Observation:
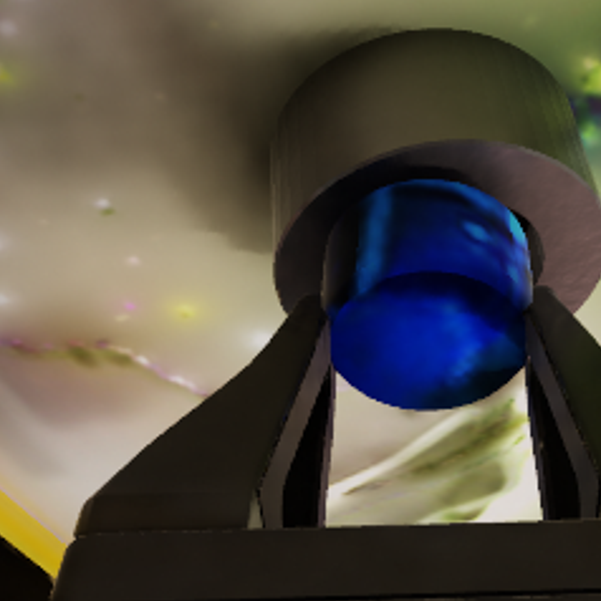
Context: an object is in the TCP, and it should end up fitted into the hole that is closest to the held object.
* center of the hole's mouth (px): [444, 270]
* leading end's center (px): [427, 260]
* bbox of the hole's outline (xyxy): [343, 197, 543, 334]
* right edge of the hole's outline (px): [544, 253]
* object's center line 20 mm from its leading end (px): [428, 338]
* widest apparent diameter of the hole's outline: 203 px
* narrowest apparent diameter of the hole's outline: 135 px
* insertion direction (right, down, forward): [-0.13, -0.71, 0.70]
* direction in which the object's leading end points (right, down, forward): [-0.02, -0.64, 0.77]
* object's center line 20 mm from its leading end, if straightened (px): [441, 345]
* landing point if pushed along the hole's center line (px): [423, 238]
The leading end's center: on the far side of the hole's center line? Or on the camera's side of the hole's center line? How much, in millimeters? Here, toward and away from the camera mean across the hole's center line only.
camera's side, 10 mm
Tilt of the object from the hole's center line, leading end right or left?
right
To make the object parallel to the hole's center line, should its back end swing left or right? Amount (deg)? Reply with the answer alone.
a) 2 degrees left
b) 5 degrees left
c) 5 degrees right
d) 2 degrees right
c
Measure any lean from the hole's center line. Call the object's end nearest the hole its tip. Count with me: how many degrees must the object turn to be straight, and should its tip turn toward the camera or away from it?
7 degrees, toward the camera.
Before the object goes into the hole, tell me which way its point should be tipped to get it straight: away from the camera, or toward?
Toward
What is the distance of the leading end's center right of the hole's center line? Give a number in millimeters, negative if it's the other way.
-3
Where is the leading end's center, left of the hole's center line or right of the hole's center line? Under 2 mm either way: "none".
left
